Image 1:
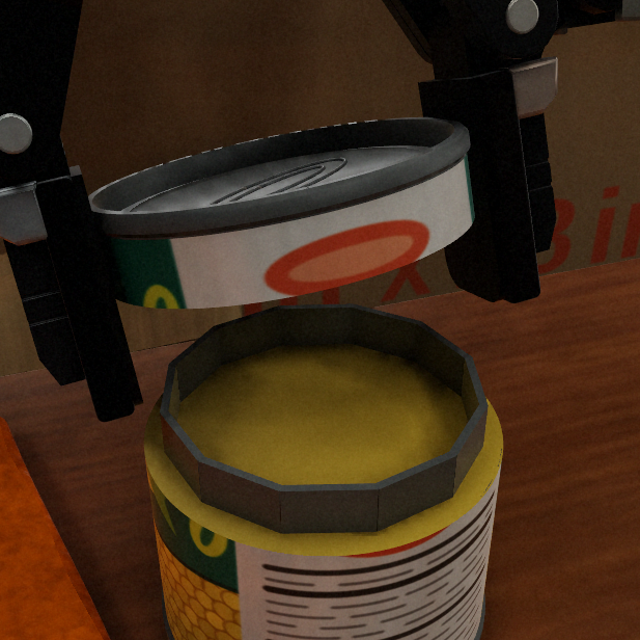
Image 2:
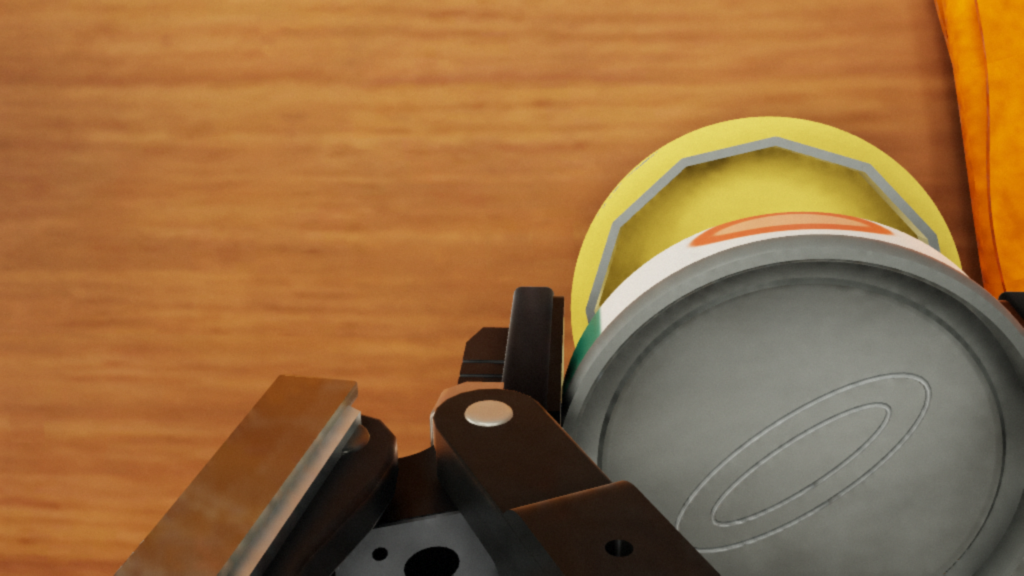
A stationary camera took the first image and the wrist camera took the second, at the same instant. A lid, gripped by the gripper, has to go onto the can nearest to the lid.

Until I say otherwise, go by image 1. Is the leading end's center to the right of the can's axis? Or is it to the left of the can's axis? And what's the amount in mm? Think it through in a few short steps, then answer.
Leading end at (287, 242), can at (321, 383)
Gap along the axis ≈ 21.4 mm
Pushed straight on, it lands at (289, 348)
Its miss has a component of 31.2 px left
Scale that way ≈ 5.64 px/mm
Offset = 31.2 / 5.64 = 5.5 mm
=> left, 5.5 mm

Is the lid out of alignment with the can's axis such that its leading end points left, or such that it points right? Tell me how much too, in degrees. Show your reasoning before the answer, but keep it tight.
Leading end at (287, 242)
10 mm back along its center line: (276, 185)
If it were straight, that would be at (286, 187)
The difference has a component of 10.4 px left
At about 6.03 px/mm, that's 10.4 / 6.03 = 1.7 mm
Its rear end leans asin(1.7 / 10) = 10° that way, so its leading end points right
=> right, 10 degrees

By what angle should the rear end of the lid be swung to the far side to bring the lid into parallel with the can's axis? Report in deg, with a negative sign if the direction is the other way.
-12

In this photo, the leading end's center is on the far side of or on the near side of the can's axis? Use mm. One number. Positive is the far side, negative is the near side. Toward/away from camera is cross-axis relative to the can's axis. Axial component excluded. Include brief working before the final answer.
Leading end at (287, 242), can at (321, 383)
Gap along the axis ≈ 21.4 mm
Pushed straight on, it lands at (289, 348)
Its miss has a component of 35.8 px to the far side
Scale that way ≈ 3.15 px/mm
Offset = 35.8 / 3.15 = 11.4 mm
=> 11.4

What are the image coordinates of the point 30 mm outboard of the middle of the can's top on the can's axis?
(321, 224)

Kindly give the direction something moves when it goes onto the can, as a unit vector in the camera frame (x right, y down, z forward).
[0.03, 0.85, 0.53]

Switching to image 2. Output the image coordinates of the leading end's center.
(786, 430)

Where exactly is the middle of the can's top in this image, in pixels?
(766, 319)

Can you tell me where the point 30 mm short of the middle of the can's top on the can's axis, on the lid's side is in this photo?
(779, 350)

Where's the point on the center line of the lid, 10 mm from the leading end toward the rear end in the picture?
(799, 467)

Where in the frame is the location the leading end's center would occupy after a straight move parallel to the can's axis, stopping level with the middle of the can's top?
(776, 398)
